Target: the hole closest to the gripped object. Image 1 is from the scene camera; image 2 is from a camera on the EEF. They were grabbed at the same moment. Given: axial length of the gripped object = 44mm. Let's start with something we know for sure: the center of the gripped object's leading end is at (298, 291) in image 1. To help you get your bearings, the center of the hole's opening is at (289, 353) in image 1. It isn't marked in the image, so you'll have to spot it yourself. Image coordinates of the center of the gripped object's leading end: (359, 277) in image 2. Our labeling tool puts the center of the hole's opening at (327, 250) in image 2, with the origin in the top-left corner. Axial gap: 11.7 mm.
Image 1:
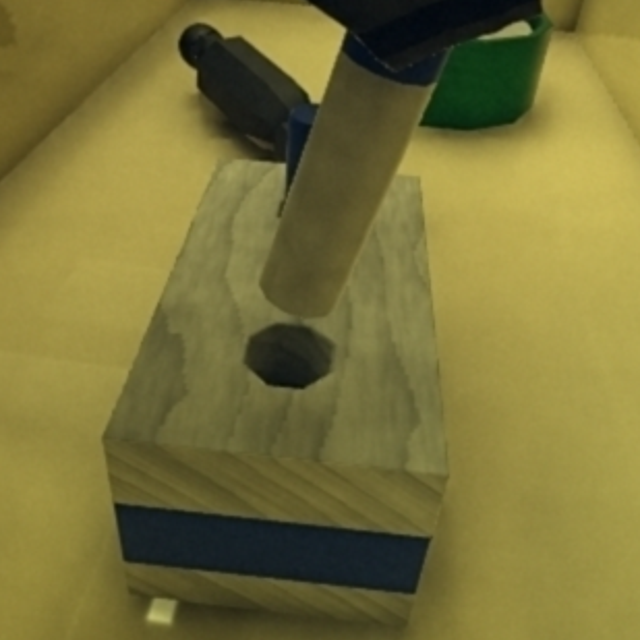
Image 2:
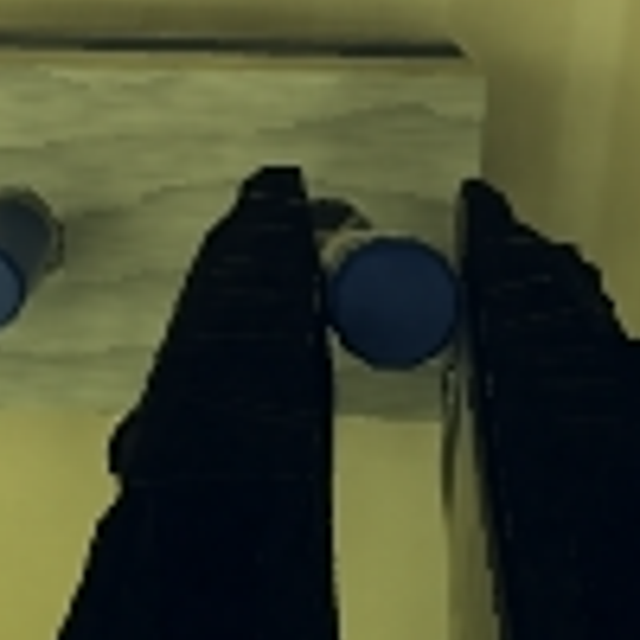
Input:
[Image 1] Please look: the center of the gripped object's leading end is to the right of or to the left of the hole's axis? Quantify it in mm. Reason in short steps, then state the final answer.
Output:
Leading end at (298, 291), hole at (289, 353)
Gap along the axis ≈ 11.7 mm
Pushed straight in, it lands at (293, 368)
Its miss has a component of 4.2 px right
Scale that way ≈ 8.41 px/mm
Offset = 4.2 / 8.41 = 0.5 mm
Final answer: right, 0.5 mm
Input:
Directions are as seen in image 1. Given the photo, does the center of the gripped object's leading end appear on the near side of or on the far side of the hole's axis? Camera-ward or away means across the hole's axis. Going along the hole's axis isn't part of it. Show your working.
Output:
Image 1: leading end at (298, 291), hole at (289, 353)
Image 2: leading end at (359, 277), hole at (327, 250)
Let g be the gap along the axis, d the offset away from image 1's camera, and s the offset to the right in image 1
s ≈ 0.5 mm
In image 1 it looks 6.6 mm out along the axis: 0.71 g + 0.7 d = 6.6
In image 2 it looks 2.6 mm across the axis (right is positive): -0.99 d + 0.1 s = 2.6
Solving: g = 11.8 mm, d = -2.6 mm
Final answer: near side
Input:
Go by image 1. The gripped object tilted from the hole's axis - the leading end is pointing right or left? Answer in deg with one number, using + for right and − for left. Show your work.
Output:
Leading end at (298, 291)
20 mm back along its center line: (361, 131)
If it were straight, that would be at (308, 121)
The difference has a component of 53.2 px right
At about 10.91 px/mm, that's 53.2 / 10.91 = 4.9 mm
Its tail end leans asin(4.9 / 20) = 14° that way, so its leading end points left
Final answer: -14
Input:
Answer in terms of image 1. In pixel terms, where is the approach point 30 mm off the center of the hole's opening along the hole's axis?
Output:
(303, 126)
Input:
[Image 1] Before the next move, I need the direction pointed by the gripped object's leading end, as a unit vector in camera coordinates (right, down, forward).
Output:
[-0.30, 0.79, 0.54]
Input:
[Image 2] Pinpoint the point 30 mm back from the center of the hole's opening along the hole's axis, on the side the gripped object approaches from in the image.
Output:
(341, 347)
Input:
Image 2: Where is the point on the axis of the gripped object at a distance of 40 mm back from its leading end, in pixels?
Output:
(391, 299)
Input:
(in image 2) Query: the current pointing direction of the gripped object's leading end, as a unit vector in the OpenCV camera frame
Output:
[0.02, 0.02, 1.00]
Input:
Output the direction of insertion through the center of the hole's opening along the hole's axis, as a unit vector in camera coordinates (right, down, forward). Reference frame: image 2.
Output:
[0.01, -0.22, 0.97]
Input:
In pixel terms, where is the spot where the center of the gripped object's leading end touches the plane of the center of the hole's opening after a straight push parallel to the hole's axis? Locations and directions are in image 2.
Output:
(352, 244)
